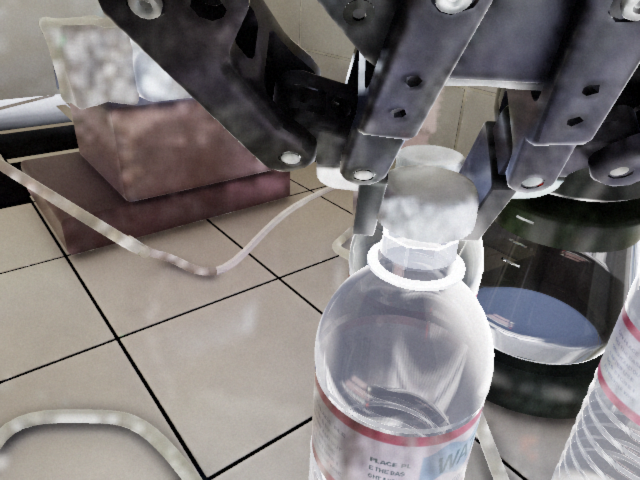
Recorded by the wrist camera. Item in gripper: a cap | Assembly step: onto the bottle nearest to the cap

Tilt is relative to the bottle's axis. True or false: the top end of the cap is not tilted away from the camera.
True
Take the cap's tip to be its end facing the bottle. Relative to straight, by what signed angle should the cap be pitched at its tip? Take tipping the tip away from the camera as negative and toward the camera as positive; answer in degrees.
+3.3°
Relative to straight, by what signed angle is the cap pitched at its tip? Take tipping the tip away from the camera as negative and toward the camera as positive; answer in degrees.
-3.3°
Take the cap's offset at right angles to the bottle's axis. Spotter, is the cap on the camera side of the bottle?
Yes
